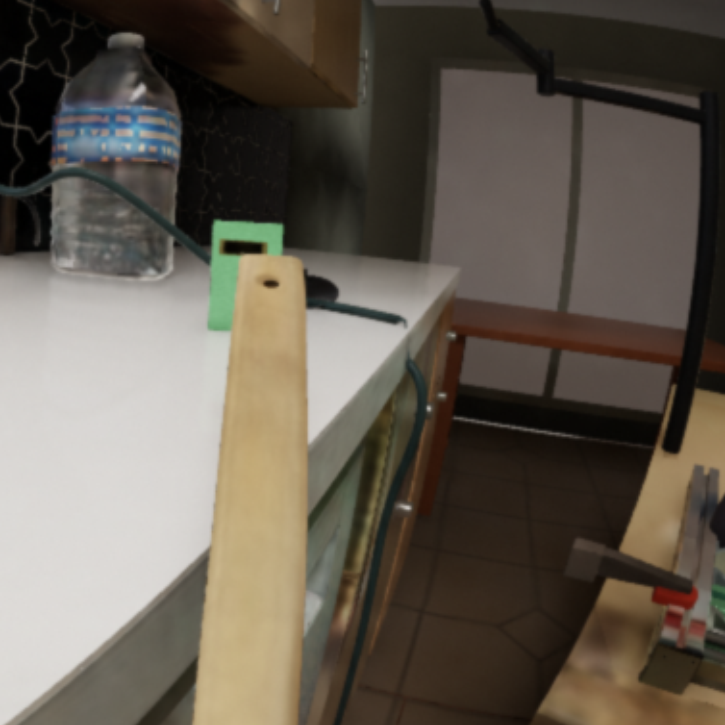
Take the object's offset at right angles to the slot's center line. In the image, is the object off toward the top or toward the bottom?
Top
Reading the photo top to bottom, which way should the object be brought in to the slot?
Toward the bottom
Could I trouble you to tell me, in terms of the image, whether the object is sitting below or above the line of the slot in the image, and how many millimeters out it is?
Above, 3.6 mm
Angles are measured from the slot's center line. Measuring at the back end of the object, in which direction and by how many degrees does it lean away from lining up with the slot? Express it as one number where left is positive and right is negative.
+7°
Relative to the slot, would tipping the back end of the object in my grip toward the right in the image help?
Yes
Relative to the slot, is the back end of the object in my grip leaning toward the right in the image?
No
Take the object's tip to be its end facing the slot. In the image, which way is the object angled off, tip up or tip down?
Tip up
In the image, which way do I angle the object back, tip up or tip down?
Tip down
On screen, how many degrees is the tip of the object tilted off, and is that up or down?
25°, up
